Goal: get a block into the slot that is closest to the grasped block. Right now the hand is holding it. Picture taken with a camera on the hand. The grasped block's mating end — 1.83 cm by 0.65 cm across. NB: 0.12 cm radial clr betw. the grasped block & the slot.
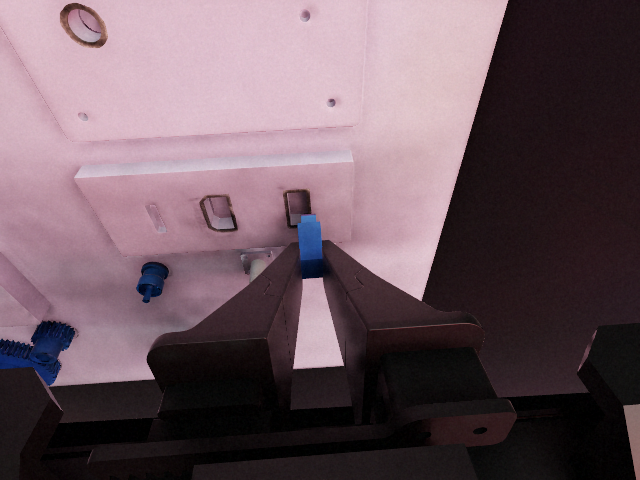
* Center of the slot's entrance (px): (298, 209)
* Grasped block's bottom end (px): (309, 231)
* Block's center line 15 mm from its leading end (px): (311, 251)
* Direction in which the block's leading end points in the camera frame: [-0.06, -0.58, 0.81]
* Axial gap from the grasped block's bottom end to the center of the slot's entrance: 12 mm
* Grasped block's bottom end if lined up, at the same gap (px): (298, 227)
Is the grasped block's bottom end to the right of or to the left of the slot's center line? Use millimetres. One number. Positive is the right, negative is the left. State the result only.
+5
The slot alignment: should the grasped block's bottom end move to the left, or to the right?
Left
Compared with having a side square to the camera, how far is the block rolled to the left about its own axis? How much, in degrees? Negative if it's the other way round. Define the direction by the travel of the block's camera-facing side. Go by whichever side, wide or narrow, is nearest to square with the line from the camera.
0
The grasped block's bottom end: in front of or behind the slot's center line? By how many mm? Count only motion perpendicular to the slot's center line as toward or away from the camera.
Behind, 3 mm
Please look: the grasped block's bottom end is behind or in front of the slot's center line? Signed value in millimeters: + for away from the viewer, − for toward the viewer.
+3
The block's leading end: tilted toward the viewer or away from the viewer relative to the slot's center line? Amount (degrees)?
Away, 11°
